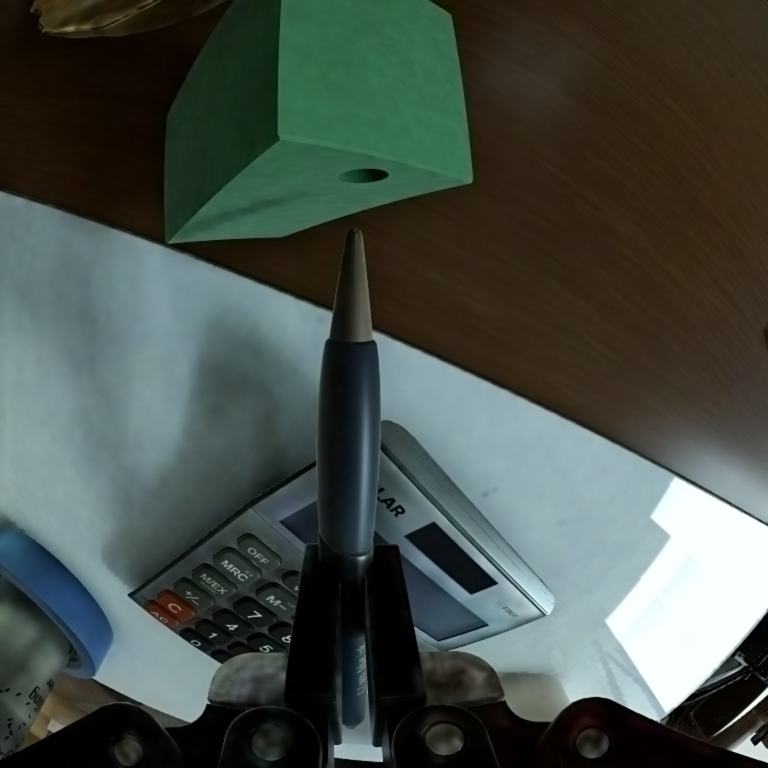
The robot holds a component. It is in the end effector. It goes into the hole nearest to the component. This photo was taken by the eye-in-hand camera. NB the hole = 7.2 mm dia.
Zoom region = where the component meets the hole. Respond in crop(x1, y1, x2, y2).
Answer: crop(180, 150, 550, 520)
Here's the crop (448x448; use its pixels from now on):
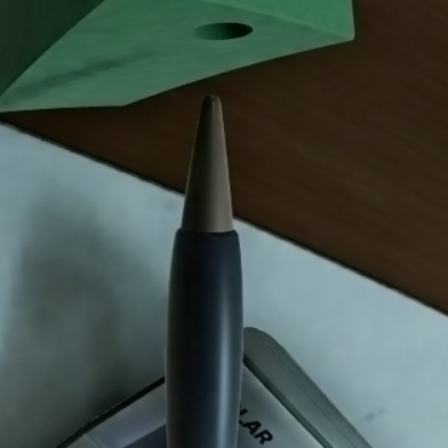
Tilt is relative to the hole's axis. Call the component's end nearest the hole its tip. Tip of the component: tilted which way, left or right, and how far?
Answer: 7° to the right
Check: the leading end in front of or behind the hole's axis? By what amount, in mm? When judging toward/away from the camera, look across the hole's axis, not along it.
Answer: 2.5 mm behind
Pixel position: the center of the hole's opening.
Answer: (221, 31)
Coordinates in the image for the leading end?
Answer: (211, 94)
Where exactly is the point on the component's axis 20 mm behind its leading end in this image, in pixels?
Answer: (204, 255)
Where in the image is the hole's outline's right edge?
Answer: (252, 30)
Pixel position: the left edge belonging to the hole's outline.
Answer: (190, 34)
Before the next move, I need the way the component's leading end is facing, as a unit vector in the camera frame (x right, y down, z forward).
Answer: [0.06, -0.96, -0.26]
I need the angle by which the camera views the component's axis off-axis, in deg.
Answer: 82
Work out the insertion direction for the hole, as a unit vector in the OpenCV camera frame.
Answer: [-0.06, -0.96, -0.26]
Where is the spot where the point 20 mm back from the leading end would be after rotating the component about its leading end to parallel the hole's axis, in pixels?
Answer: (222, 255)
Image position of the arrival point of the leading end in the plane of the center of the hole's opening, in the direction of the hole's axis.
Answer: (208, 38)
